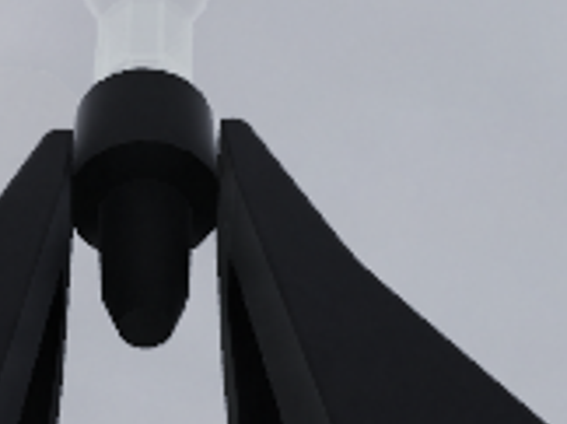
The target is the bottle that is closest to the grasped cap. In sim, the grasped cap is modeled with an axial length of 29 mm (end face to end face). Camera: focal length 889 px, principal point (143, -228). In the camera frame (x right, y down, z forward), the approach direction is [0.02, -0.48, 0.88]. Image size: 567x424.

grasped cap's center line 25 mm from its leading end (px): (142, 292)
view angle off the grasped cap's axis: 40.5°
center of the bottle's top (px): (142, 88)
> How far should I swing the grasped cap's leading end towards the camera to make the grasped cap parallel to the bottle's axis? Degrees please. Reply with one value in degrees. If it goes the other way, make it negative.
9.8
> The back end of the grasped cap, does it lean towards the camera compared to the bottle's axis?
yes
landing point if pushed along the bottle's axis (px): (144, 100)
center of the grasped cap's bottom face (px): (143, 125)
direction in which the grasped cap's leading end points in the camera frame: [0.01, -0.32, 0.95]
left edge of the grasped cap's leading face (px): (73, 123)
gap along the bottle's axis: 4.1 mm
